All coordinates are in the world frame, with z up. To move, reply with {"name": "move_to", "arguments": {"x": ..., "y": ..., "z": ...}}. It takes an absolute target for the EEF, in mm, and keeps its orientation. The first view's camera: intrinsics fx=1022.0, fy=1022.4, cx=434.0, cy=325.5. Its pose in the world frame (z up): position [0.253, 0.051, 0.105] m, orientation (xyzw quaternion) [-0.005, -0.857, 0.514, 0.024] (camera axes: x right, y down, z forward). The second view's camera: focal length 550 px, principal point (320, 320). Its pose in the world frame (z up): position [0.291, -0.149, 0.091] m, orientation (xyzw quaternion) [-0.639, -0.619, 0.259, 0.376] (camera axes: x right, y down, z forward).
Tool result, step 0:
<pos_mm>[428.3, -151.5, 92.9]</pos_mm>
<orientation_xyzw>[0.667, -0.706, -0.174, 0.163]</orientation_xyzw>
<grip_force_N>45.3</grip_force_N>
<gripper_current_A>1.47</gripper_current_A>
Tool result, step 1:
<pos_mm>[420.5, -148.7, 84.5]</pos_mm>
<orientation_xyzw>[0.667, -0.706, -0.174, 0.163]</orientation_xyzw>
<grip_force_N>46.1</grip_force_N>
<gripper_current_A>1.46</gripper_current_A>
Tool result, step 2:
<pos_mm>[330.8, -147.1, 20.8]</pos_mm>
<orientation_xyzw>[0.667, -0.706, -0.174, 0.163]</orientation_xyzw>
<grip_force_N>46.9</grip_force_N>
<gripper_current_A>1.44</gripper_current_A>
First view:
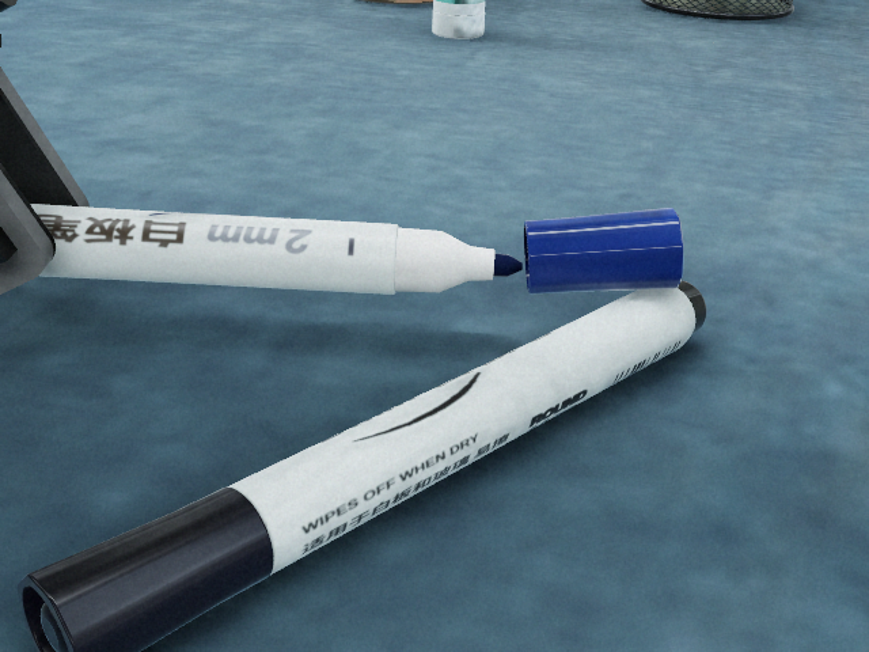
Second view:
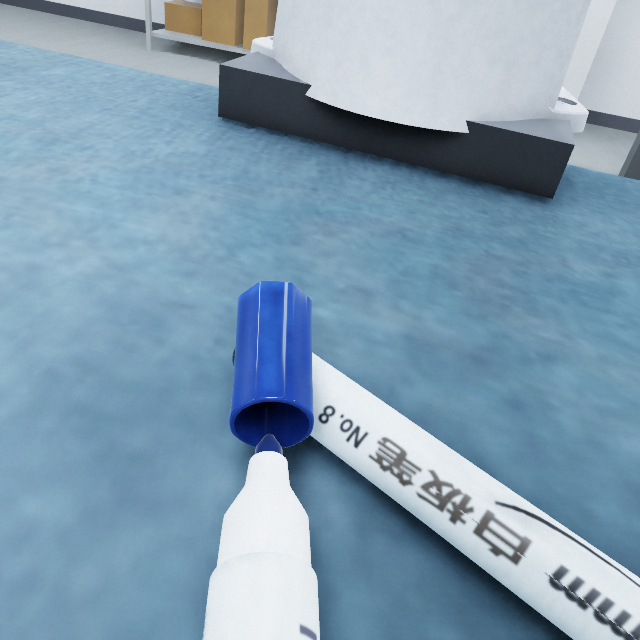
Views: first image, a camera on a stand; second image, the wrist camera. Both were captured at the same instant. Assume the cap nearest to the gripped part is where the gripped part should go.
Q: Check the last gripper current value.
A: 1.44 A
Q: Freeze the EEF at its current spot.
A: {"name": "move_to", "arguments": {"x": 330.8, "y": -147.1, "z": 20.8}}
